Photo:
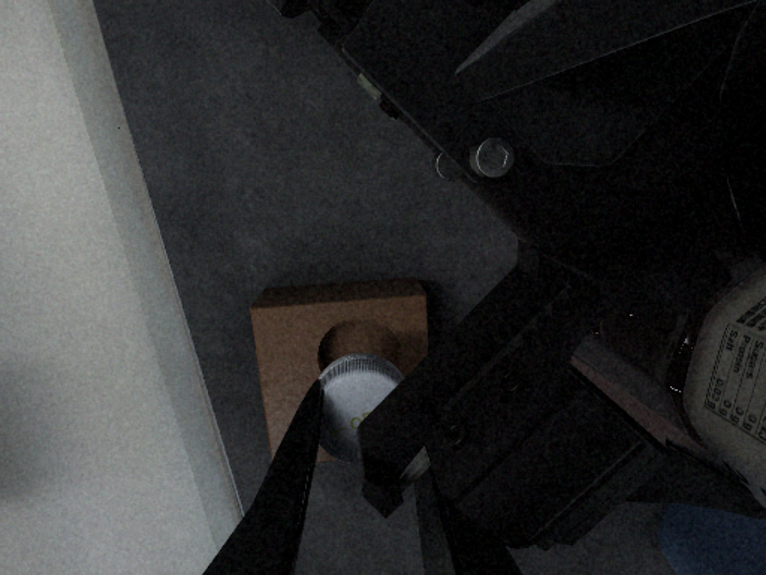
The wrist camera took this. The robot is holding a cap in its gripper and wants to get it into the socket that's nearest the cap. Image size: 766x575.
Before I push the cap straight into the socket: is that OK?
No. Tilt the cap's rear end 4 degrees to the far side, pivoting on its leading end. Then guide it straight in.
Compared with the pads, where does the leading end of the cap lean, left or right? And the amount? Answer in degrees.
0 degrees
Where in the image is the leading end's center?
(361, 397)
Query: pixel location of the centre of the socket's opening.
(359, 357)
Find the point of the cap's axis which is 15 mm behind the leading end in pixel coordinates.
(362, 419)
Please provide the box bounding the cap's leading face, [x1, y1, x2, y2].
[314, 352, 407, 440]
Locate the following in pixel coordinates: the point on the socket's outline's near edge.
(357, 317)
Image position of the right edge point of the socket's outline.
(401, 354)
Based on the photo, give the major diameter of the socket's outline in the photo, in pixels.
84 px
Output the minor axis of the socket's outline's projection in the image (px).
77 px
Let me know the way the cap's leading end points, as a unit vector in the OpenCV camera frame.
[-0.08, -0.18, 0.98]
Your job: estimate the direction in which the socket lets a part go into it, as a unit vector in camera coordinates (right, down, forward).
[-0.07, -0.25, 0.97]
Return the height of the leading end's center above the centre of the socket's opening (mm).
31.1 mm
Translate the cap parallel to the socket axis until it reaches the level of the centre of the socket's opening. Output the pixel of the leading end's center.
(359, 357)
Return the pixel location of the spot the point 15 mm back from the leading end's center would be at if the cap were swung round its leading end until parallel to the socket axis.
(362, 422)
